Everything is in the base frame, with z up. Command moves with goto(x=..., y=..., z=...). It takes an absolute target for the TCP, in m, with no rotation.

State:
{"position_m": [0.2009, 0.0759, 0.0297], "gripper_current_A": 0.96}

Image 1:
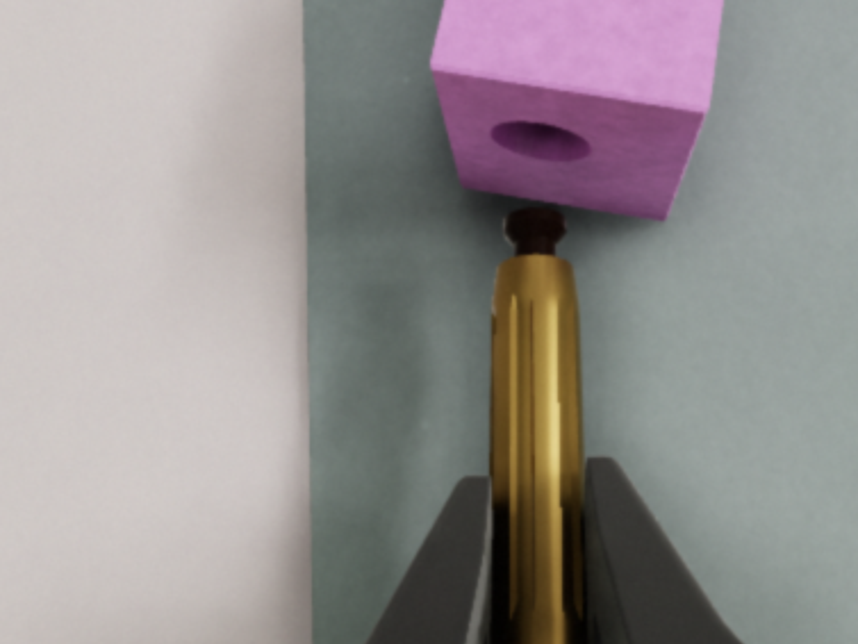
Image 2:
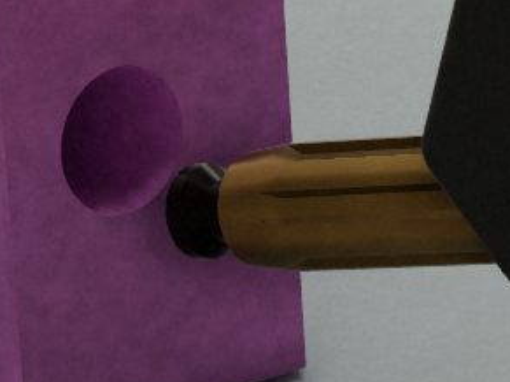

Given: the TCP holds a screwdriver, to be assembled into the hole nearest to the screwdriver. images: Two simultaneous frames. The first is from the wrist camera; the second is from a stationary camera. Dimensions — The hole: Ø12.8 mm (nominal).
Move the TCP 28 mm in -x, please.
goto(x=0.1729, y=0.0759, z=0.0297)
